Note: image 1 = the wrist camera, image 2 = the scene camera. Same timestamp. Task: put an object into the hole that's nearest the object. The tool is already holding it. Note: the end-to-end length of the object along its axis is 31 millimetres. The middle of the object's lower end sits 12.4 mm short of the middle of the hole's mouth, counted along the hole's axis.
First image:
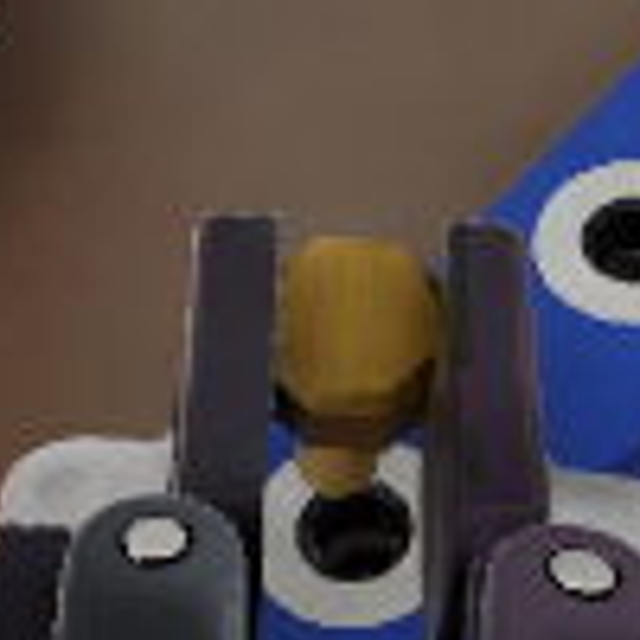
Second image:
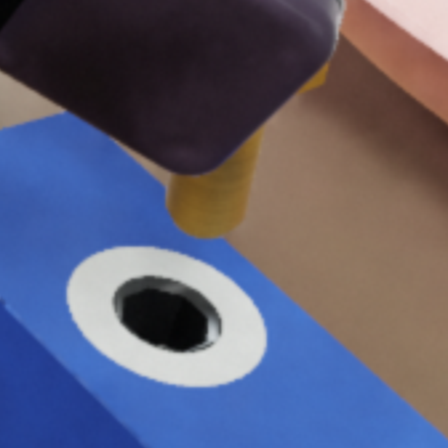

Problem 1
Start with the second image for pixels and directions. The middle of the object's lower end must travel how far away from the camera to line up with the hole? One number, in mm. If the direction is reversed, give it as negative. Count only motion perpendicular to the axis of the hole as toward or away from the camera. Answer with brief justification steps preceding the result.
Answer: The second image: leading end at (203, 217), hole at (168, 313)
The first image: leading end at (335, 464), hole at (354, 529)
Let g be the gap along the axis, d the offset away from the second image's camera, and s the offset to the right in the second image
s ≈ -0.2 mm
In the second image it looks 9.9 mm out along the axis: 0.79 g + 0.62 d = 9.9
In the first image it looks -0.4 mm across the axis (right is positive): -0.95 d + 0.33 s = -0.4
Solving: g = 12.3 mm, d = 0.4 mm
Final answer: -0.4
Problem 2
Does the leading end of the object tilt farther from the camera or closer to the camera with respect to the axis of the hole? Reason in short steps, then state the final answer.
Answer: If it were straight, the object would be seen about 55° from end-on
It's seen about 45° from end-on
Its top leans 55 - 45 = 10° closer to the camera, so its leading end points farther from the camera
Final answer: Farther
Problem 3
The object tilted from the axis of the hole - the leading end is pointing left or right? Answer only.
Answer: Right
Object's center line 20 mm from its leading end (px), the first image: (347, 373)
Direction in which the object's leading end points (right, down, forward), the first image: [0.02, 0.47, 0.88]
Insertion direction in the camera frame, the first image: [0.18, 0.59, 0.79]
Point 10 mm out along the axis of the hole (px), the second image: (197, 238)
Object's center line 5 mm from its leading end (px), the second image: (210, 181)
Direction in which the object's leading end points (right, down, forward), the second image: [-0.10, 0.63, 0.77]
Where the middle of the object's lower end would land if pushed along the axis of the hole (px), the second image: (167, 311)
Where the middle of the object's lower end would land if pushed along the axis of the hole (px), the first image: (350, 531)
